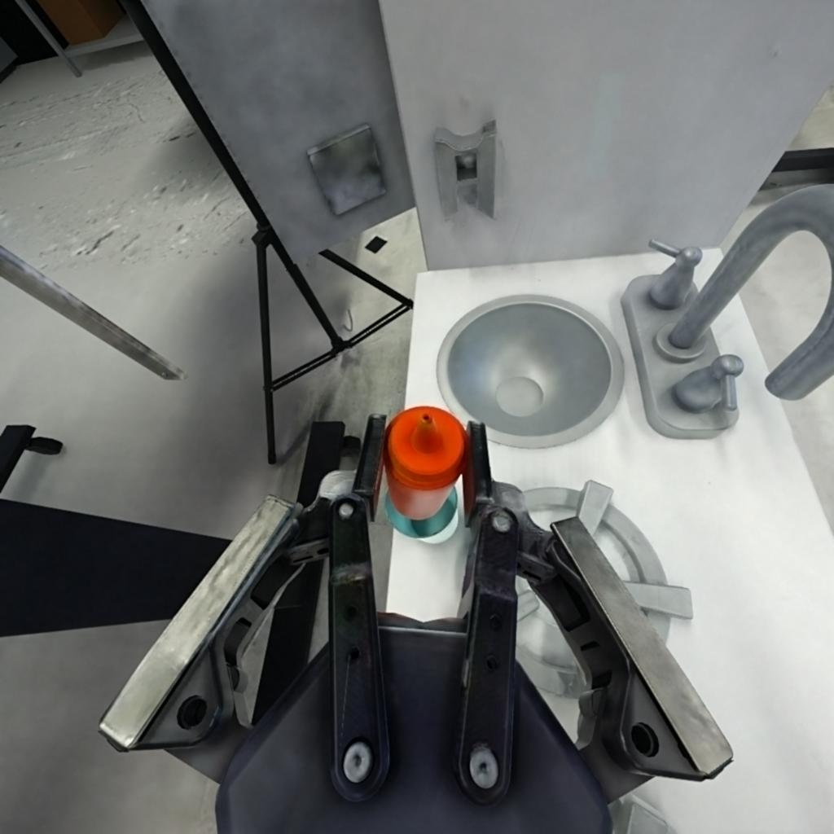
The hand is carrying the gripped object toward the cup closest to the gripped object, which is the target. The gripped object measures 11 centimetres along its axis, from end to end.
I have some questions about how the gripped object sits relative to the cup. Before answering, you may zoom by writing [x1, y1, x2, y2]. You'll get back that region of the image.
[310, 390, 510, 590]
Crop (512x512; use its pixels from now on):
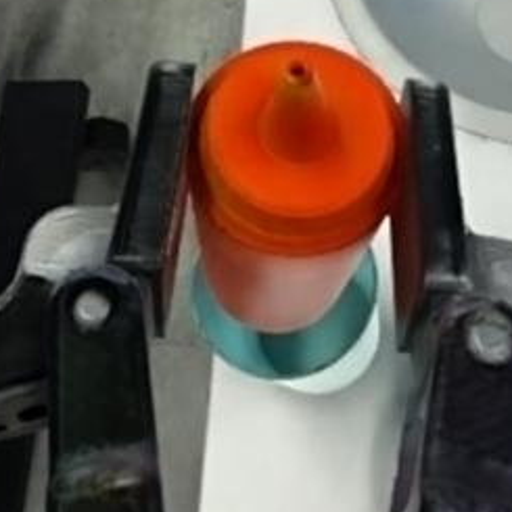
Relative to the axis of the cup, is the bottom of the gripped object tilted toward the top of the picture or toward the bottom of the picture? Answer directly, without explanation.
up
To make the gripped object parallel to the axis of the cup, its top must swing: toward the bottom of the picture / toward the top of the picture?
up
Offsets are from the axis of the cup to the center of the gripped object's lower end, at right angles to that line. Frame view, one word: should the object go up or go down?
down
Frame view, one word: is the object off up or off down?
up
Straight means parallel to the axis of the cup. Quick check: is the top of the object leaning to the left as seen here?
No.
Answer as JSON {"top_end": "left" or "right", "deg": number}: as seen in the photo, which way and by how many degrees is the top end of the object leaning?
{"top_end": "right", "deg": 12}
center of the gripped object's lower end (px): (275, 259)
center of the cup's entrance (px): (282, 280)
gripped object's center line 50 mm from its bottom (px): (285, 202)
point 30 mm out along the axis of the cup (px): (260, 250)
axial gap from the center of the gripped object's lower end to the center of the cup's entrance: 11.9 mm
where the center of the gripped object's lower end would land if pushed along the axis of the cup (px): (283, 270)
